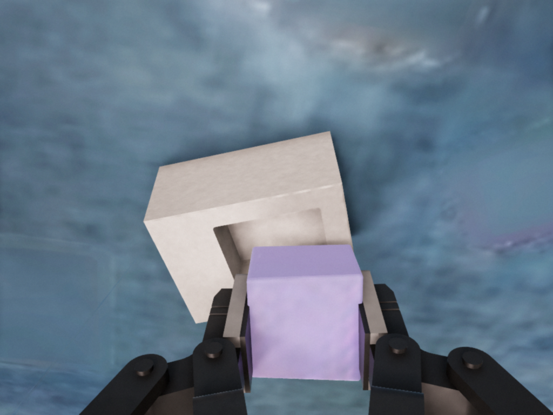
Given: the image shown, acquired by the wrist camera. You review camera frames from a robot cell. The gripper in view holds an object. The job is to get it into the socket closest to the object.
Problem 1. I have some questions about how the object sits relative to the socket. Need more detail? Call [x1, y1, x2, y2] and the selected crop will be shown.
[130, 125, 420, 415]
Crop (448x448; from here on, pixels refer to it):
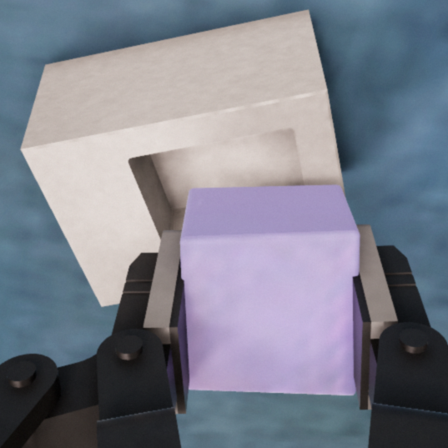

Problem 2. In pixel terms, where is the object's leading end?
(266, 253)

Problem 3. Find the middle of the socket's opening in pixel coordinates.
(226, 201)

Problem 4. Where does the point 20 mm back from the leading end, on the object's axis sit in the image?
(267, 285)

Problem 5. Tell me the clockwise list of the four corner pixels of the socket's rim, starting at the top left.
(126, 158), (292, 127), (316, 239), (169, 264)

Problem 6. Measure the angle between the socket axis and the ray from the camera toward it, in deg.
43.8

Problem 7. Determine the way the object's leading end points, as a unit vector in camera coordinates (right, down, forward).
[0.04, -0.20, 0.98]

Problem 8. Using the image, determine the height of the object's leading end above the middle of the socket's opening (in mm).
17.3

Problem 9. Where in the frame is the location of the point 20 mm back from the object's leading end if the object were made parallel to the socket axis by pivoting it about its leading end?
(272, 317)

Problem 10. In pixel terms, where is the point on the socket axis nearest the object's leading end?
(228, 248)

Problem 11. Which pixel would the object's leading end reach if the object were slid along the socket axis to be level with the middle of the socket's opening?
(261, 206)

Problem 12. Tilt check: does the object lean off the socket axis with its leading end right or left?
Right

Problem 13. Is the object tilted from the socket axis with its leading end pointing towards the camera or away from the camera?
Away

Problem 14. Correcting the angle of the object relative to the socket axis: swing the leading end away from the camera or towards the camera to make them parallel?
Towards

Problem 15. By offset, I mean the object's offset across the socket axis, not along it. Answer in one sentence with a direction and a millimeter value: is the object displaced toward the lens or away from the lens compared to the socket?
It is displaced 2.7 mm away from the lens.

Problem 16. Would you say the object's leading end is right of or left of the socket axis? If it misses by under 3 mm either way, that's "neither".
Right

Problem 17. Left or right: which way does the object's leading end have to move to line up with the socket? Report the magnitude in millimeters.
9.5 mm left

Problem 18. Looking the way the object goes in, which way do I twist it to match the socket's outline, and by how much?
Counterclockwise, 10.3°
